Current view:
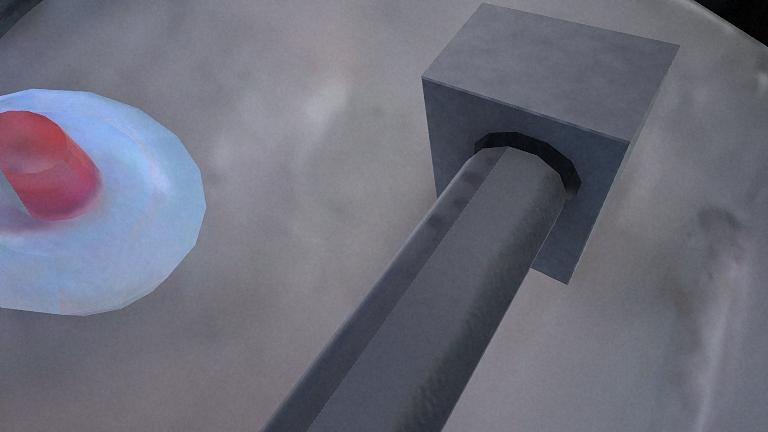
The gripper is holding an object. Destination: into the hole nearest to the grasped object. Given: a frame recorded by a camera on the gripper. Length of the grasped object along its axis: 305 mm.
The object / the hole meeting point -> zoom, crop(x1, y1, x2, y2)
crop(290, 40, 670, 420)
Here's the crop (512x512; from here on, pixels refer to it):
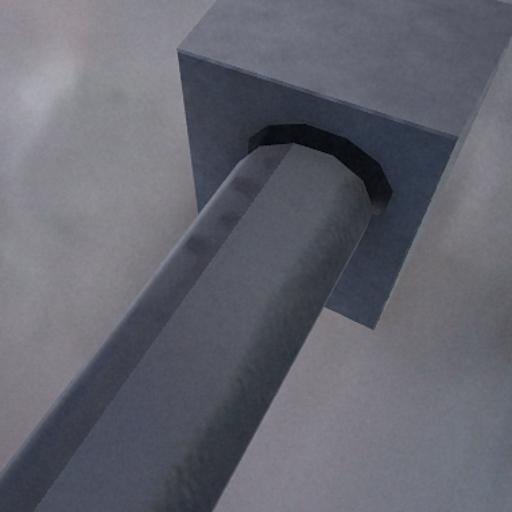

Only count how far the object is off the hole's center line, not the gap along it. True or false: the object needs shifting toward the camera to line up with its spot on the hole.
True

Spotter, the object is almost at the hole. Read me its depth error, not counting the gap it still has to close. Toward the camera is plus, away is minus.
-3.7 mm

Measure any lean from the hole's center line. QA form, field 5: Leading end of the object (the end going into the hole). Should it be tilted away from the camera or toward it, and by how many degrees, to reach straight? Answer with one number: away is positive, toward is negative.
-11°

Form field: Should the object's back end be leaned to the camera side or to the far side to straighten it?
The back end should be leaned 11° to the far side.
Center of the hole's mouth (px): (314, 174)
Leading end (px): (300, 196)
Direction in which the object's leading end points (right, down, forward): [0.54, -0.65, 0.53]
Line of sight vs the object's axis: 45°
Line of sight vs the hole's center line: 54°
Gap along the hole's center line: 5.7 mm
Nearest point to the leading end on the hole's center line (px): (305, 189)
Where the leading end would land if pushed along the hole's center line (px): (309, 181)
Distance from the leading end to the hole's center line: 3.7 mm
